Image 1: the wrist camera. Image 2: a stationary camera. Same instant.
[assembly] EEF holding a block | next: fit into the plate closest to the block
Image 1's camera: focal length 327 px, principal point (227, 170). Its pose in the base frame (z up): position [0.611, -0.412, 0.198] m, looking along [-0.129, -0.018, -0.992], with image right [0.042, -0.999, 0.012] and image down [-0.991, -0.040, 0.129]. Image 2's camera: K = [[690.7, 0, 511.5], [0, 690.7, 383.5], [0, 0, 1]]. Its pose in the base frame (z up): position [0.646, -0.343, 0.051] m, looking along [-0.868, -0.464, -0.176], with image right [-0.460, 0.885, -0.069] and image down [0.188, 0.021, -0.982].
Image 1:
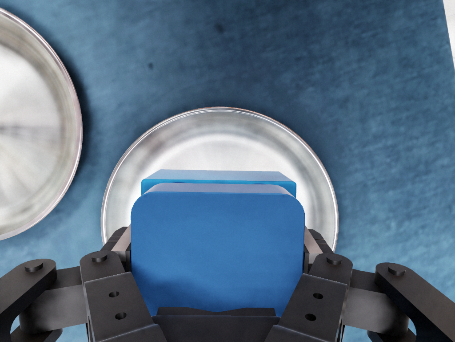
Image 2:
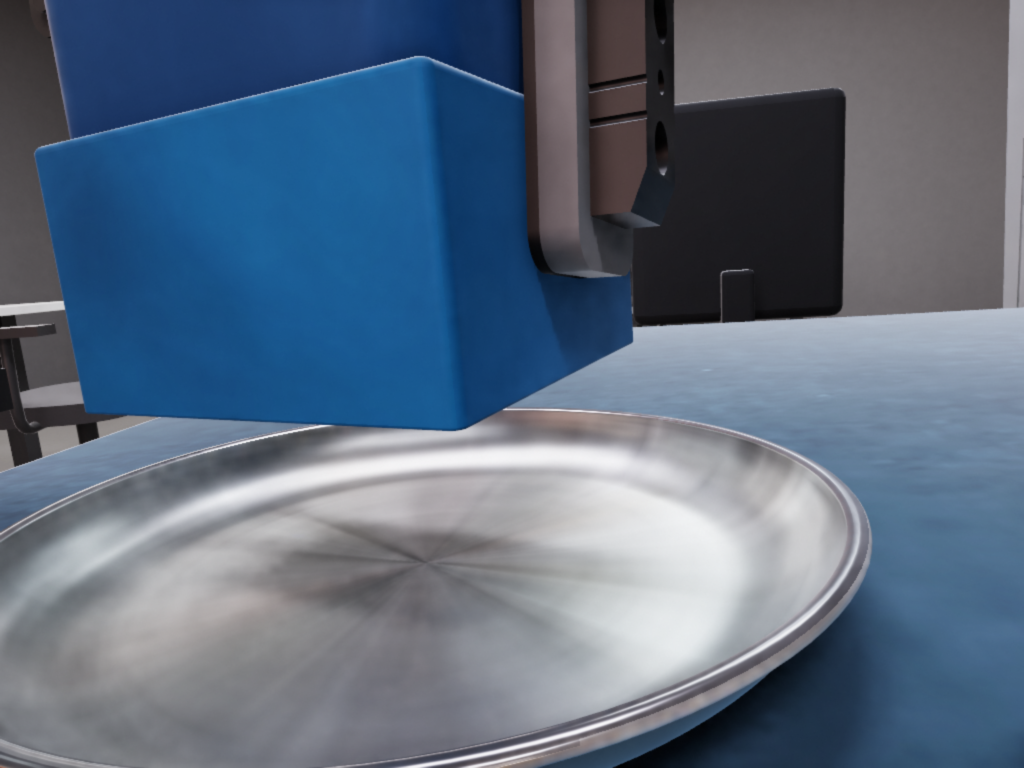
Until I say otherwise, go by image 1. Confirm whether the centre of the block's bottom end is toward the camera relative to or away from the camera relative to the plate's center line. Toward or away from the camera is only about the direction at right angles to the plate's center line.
Toward
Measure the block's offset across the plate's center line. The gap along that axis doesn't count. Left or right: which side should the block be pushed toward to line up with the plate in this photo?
right
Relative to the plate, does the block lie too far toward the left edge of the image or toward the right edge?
It lies too far toward the left edge.
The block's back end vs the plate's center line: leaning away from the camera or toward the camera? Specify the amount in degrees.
Toward, 1°
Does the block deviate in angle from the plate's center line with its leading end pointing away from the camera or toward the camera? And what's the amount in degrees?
Away, 1°
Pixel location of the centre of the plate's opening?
(220, 228)
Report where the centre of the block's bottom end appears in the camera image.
(218, 230)
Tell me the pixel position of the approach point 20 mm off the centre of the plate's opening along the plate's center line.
(220, 239)
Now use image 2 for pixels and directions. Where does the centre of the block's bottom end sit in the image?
(391, 373)
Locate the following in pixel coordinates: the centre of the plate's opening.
(419, 493)
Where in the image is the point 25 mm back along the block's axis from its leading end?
(373, 214)
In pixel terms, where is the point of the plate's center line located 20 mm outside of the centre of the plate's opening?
(408, 380)
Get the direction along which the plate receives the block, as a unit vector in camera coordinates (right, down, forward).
[0.07, 0.98, 0.18]
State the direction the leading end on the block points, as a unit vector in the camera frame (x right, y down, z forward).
[0.08, 0.98, 0.18]
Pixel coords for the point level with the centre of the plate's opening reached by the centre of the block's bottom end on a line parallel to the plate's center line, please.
(404, 505)
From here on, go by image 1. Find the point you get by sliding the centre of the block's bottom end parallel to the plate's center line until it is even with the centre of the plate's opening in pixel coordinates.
(219, 218)
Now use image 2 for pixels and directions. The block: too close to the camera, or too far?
Too close
